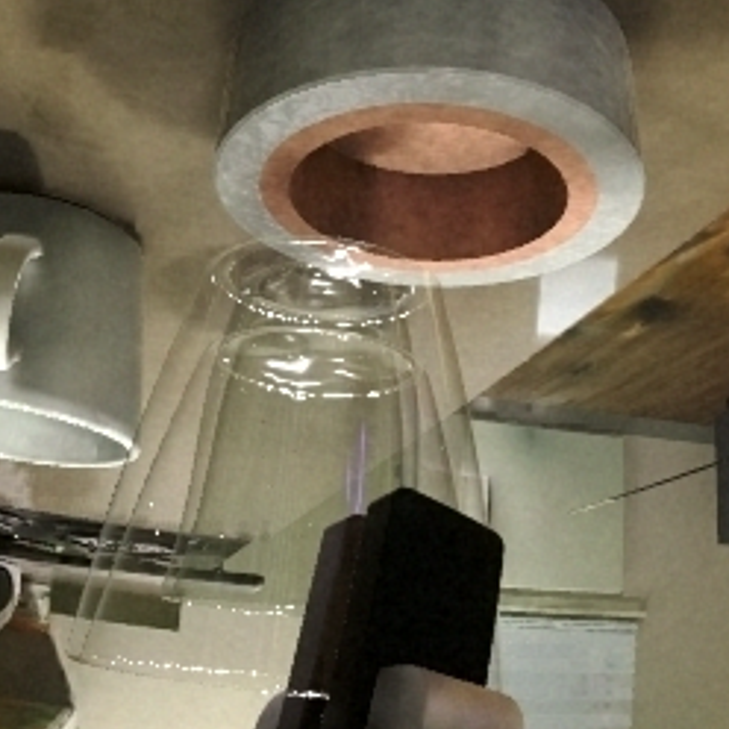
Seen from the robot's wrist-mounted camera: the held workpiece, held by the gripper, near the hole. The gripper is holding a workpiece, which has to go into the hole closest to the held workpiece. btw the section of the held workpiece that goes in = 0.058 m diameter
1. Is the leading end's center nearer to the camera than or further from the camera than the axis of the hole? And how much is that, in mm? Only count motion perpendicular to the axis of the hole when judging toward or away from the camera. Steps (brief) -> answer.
Leading end at (321, 283), hole at (428, 201)
Gap along the axis ≈ 23.8 mm
Pushed straight in, it lands at (330, 178)
Its miss has a component of 17.6 px nearer to the camera
Scale that way ≈ 2.36 px/mm
Offset = 17.6 / 2.36 = 7.5 mm
Answer: 7.5 mm nearer
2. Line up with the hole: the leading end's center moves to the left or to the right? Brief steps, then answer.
Leading end at (321, 283), hole at (428, 201)
Gap along the axis ≈ 23.8 mm
Pushed straight in, it lands at (330, 178)
Its miss has a component of 98.9 px to the left
Scale that way ≈ 4.77 px/mm
Offset = 98.9 / 4.77 = 20.7 mm
Answer: Right
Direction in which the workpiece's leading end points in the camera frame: [0.09, -0.93, 0.35]
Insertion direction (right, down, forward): [0.10, -0.93, 0.35]
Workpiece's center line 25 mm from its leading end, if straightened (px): (311, 407)
